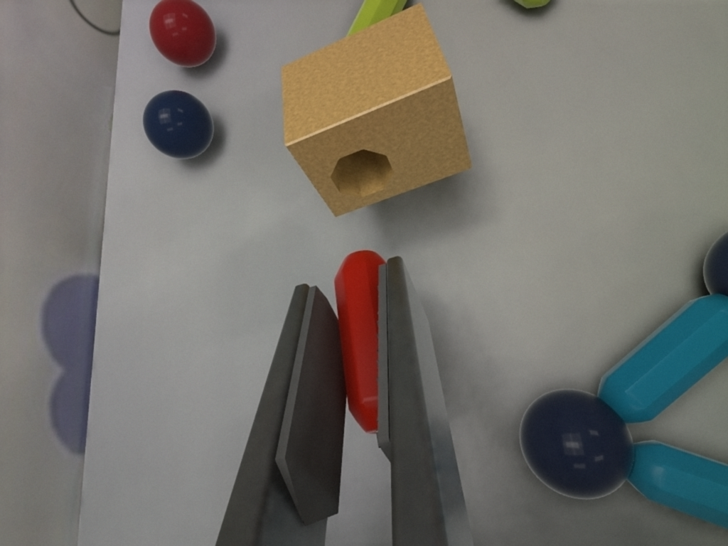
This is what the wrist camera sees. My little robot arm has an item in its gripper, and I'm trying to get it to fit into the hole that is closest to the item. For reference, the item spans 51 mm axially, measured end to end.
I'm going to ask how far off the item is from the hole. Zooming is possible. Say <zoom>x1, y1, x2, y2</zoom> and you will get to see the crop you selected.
<zoom>190, 110, 530, 450</zoom>
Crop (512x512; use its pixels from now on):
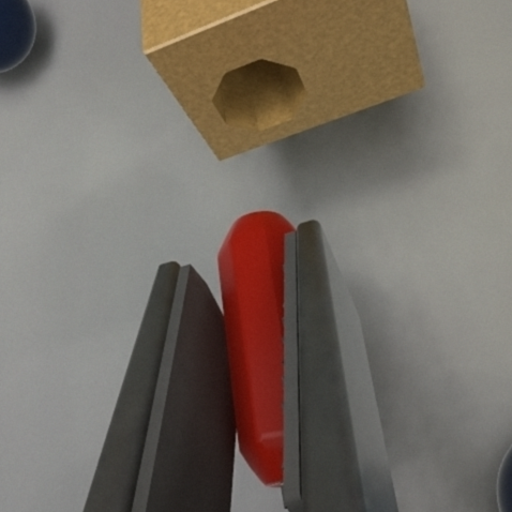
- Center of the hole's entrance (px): x=259, y=97
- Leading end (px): x=258, y=223
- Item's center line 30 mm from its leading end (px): x=279, y=365
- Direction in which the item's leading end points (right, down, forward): [-0.13, -0.88, 0.45]
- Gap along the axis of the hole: 21 mm
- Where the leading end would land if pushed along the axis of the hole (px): x=246, y=147
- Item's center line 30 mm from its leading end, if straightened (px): x=279, y=359

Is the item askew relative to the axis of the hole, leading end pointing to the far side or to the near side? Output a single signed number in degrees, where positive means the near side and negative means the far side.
7

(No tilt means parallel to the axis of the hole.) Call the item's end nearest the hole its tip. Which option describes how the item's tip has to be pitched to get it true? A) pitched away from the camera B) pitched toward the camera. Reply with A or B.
A

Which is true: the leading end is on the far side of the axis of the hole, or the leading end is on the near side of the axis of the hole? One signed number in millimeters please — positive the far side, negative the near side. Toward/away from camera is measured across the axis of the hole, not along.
14
